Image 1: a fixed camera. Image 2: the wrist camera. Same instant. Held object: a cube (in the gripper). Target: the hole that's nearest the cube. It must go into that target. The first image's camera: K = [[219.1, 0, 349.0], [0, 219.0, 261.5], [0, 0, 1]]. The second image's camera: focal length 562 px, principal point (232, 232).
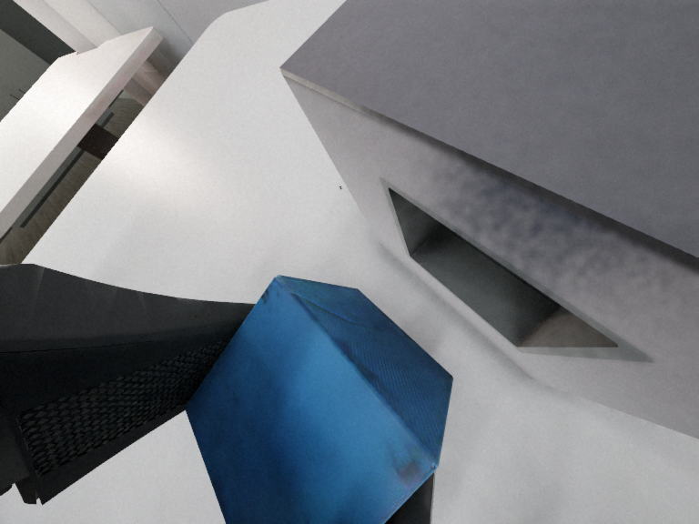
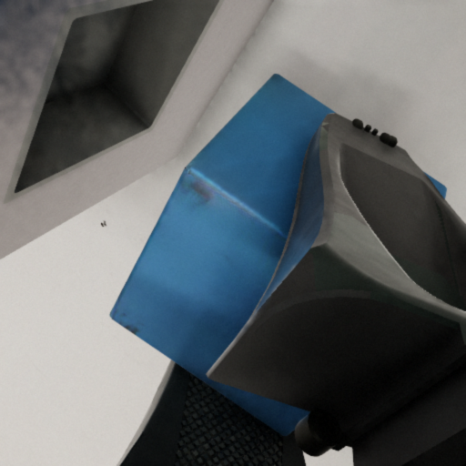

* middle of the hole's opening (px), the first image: (461, 278)
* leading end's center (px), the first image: (378, 332)
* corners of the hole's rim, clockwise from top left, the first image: (387, 186), (623, 347), (516, 347), (409, 256)
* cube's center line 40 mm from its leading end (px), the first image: (305, 423)
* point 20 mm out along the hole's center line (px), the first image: (413, 323)
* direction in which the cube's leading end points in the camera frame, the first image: [0.59, -0.80, -0.15]
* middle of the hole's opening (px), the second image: (122, 87)
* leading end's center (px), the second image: (192, 192)
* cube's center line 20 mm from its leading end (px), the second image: (263, 239)
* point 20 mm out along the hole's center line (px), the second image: (180, 145)
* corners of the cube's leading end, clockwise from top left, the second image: (275, 70), (197, 206), (106, 317), (183, 167)
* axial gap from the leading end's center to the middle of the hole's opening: 0.030 m
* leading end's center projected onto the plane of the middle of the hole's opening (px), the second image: (105, 105)
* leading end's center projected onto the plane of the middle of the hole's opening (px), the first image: (449, 265)
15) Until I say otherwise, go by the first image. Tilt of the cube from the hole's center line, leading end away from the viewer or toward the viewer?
toward
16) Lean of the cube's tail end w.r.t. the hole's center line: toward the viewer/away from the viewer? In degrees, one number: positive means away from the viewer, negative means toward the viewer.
9.9
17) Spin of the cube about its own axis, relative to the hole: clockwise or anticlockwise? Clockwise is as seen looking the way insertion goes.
clockwise
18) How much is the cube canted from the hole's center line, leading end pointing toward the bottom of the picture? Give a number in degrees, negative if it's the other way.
-6.4
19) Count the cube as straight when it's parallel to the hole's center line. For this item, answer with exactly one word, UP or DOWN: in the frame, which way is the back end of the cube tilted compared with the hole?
DOWN
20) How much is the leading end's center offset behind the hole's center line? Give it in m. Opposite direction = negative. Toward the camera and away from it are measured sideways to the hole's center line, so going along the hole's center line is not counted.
-0.003
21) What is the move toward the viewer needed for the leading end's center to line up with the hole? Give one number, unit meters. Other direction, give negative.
-0.003
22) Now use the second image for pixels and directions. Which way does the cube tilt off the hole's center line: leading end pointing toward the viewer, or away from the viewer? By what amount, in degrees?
toward, 4.8°
